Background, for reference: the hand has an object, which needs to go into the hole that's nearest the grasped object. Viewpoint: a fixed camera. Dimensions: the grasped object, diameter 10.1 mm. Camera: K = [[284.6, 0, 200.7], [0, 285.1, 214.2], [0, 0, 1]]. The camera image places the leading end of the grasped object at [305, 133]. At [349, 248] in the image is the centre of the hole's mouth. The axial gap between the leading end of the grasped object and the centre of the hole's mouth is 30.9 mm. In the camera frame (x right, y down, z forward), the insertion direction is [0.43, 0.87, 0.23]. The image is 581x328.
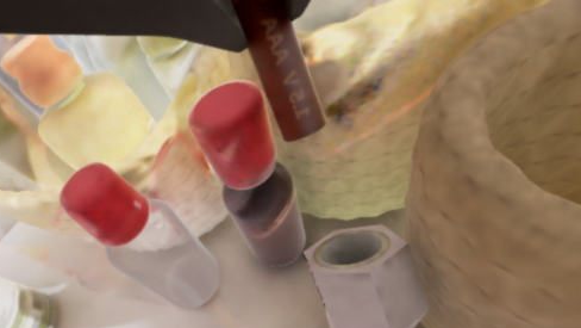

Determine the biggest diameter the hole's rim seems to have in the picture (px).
64
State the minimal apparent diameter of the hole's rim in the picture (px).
30
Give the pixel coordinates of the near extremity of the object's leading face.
[306, 137]
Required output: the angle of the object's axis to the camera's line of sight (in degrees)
80
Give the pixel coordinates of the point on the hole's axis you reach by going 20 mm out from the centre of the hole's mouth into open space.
[322, 177]
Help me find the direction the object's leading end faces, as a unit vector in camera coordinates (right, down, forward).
[0.45, 0.85, 0.27]
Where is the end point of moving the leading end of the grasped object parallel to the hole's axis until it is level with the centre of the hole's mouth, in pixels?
[346, 242]
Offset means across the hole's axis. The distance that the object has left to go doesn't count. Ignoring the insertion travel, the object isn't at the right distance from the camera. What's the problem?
It's too far from the camera.
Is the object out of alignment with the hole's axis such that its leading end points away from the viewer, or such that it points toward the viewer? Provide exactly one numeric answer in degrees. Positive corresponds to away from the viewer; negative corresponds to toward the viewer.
2
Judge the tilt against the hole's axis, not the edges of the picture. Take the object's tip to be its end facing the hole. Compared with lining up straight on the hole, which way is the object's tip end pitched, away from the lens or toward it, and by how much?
Away from the lens, 2°
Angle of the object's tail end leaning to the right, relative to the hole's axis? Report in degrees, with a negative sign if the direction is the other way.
0
